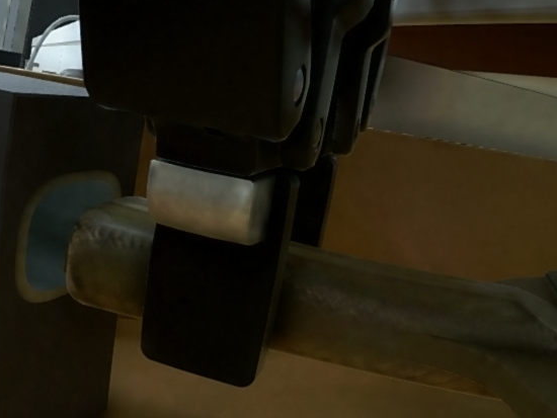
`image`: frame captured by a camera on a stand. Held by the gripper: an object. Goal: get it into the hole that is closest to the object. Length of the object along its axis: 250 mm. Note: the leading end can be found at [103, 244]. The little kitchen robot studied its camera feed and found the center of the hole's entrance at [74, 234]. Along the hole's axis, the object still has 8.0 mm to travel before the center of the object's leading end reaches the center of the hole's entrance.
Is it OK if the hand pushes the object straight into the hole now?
Yes. It's lined up and straight, so slide it straight in.
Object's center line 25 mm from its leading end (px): [208, 274]
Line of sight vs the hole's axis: 59°
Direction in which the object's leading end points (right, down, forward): [-0.94, -0.17, 0.30]
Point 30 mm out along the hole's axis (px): [194, 270]
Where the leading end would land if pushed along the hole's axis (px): [74, 235]
